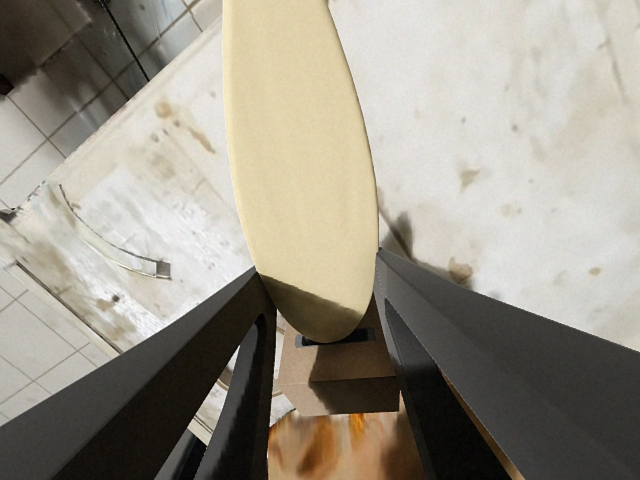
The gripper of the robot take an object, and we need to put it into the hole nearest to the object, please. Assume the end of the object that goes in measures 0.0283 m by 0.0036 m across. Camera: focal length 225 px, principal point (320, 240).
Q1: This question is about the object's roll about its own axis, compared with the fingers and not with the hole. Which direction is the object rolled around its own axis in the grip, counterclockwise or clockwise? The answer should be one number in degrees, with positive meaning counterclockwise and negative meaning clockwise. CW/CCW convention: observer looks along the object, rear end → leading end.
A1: +5
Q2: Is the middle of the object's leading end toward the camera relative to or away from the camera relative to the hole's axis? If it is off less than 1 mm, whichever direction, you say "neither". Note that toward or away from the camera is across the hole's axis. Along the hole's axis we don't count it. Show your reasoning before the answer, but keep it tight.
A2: Leading end at (332, 338), hole at (334, 337)
Gap along the axis ≈ 6.0 mm
Pushed straight in, it lands at (334, 345)
Its miss has a component of 7.5 px toward the camera
Scale that way ≈ 2.17 px/mm
Offset = 7.5 / 2.17 = 3.5 mm
=> toward
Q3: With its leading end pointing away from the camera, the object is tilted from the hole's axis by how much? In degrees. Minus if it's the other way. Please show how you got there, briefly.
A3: If it were straight, the object would be seen about 30° from end-on
It's seen about 23° from end-on
Its rear end leans 30 - 23 = 7° toward the camera, so its leading end points away from the camera
=> +7
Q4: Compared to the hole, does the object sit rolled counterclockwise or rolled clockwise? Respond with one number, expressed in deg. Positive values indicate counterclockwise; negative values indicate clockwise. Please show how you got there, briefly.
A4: Across its leading end, its midline runs from (320, 340) to (344, 335)
Matched to the hole, that would run from (320, 338) to (344, 337)
So it's rolled about 9° counterclockwise
=> +9
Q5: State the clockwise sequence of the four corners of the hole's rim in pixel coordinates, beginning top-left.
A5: (302, 335), (367, 328), (368, 340), (301, 346)
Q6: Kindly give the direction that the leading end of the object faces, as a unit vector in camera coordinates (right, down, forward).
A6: [0.11, 0.72, 0.68]
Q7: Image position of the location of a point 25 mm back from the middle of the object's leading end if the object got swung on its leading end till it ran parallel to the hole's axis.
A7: (320, 301)
